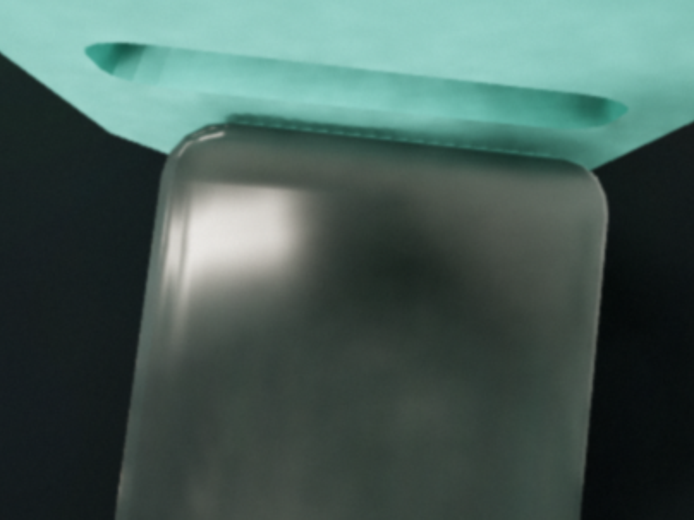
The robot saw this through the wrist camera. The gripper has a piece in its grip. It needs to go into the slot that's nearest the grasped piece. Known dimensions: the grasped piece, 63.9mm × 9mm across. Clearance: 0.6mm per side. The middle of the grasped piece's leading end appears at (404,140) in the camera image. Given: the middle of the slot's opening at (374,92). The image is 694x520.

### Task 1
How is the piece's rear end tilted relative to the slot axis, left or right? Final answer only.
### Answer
left

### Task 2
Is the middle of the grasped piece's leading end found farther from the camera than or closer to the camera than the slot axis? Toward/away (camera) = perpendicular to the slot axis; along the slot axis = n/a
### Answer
farther

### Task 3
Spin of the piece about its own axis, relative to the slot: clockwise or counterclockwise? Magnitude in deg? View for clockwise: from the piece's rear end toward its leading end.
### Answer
1° clockwise

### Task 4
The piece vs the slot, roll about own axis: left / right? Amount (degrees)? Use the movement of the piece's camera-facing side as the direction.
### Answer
1° right

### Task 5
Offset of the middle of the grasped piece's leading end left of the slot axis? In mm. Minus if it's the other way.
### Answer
-4.4

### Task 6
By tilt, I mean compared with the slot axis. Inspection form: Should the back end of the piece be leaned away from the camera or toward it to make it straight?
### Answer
The back end should be leaned 24° toward the camera.

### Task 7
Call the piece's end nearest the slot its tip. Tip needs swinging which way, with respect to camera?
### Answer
Away from the camera.
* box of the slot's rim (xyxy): [90, 43, 626, 127]
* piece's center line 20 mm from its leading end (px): (389,277)
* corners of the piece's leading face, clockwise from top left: (193,118), (209,118), (571,157), (596,161)
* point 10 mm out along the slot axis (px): (368,169)
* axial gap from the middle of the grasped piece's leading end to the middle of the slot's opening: 2.0 mm
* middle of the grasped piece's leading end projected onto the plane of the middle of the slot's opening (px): (405,127)
